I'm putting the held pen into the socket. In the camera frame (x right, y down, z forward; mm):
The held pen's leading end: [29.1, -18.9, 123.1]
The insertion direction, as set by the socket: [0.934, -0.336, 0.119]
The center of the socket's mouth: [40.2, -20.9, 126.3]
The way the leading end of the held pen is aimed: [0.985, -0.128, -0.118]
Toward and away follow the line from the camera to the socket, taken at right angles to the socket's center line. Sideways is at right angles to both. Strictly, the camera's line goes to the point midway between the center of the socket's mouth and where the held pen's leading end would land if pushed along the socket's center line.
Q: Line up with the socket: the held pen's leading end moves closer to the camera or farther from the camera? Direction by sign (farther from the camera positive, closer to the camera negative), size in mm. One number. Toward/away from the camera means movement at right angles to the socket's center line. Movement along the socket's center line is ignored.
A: 1.7
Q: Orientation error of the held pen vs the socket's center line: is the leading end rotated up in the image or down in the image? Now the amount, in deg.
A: Down, 11 degrees
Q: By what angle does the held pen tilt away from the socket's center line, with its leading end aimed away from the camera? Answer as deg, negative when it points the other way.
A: -14
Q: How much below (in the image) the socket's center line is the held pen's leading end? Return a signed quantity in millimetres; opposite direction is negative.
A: -2.0
